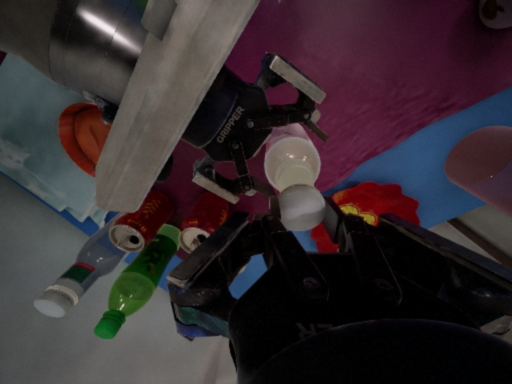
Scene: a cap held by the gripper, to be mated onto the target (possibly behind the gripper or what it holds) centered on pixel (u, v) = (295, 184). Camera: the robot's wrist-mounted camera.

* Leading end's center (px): [299, 204]
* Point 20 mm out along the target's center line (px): [298, 194]
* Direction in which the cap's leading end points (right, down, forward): [0.06, -0.47, 0.88]
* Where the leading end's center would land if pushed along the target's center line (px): [294, 187]
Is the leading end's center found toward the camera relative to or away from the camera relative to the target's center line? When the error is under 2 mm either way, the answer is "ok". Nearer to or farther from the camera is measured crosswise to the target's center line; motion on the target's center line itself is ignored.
Away
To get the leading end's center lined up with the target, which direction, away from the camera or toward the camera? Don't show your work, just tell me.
Toward
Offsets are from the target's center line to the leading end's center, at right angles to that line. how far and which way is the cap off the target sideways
1.6 mm left
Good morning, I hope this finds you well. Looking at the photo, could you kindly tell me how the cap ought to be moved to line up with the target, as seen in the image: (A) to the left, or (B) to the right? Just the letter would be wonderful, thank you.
B
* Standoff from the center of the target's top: 31.8 mm
